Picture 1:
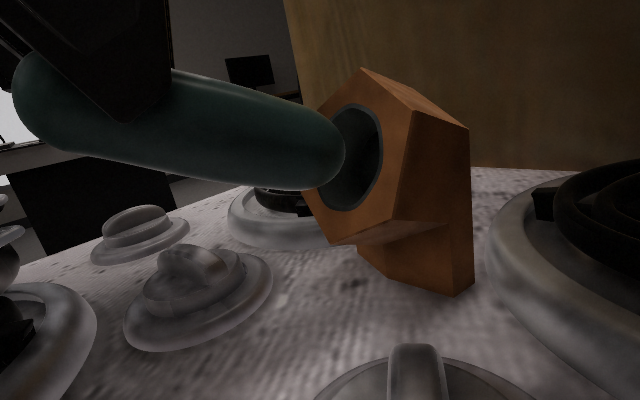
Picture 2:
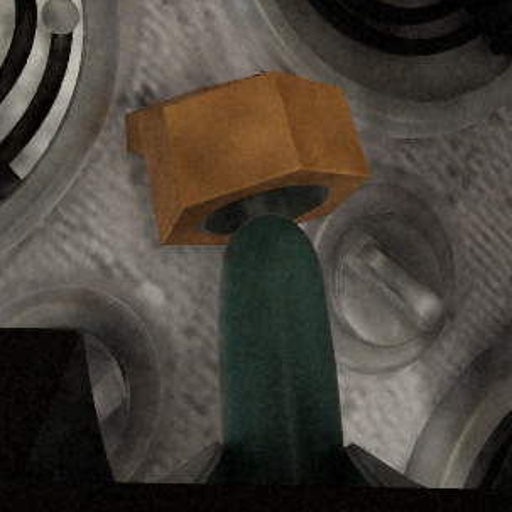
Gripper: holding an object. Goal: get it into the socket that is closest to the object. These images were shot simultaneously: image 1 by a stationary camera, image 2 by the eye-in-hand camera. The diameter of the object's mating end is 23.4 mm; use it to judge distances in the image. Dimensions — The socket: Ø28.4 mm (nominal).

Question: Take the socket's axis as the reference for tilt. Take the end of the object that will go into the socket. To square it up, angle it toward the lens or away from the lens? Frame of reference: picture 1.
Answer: Away from the lens

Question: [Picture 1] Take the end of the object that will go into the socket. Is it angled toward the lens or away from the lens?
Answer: Toward the lens

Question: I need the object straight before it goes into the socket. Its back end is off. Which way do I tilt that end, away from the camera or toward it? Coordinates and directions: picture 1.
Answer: Toward the camera.
